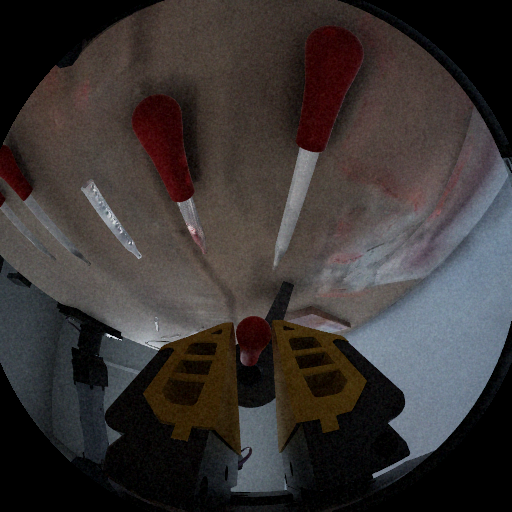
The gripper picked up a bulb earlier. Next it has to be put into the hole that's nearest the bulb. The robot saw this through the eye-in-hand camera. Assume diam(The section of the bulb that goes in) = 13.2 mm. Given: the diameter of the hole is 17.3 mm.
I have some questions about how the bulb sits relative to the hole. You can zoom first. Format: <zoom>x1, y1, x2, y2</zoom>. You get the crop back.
<zoom>200, 310, 310, 420</zoom>
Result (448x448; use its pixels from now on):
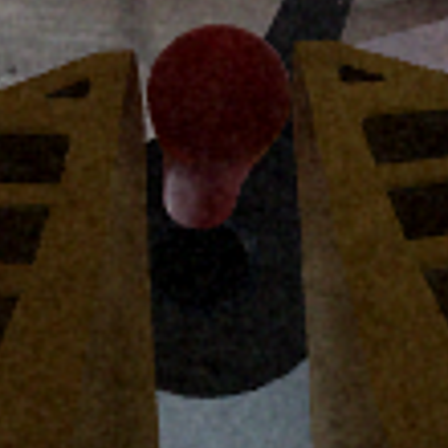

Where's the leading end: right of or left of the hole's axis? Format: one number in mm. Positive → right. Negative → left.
-1.2

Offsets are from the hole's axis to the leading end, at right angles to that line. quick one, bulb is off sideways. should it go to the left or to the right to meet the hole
to the right

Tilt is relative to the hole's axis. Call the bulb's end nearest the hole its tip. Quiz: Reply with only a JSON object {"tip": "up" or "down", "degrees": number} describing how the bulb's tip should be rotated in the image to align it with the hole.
{"tip": "up", "degrees": 16}

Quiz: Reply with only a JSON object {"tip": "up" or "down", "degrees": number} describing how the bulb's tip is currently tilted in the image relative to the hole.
{"tip": "down", "degrees": 16}

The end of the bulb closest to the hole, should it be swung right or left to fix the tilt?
It should be swung right.

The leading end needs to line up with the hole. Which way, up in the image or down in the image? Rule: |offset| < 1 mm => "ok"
Down

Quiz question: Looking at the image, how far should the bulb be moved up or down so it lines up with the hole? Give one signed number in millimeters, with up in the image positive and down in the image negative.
-10.2 mm

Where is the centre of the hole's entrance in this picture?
(205, 264)

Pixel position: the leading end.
(199, 197)

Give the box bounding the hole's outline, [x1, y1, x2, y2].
[147, 211, 262, 318]

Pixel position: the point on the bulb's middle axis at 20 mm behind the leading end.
(209, 142)

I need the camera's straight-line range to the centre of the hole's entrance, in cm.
12.6 cm

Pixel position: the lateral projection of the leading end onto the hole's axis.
(207, 265)

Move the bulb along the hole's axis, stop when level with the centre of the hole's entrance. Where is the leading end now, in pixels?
(197, 202)
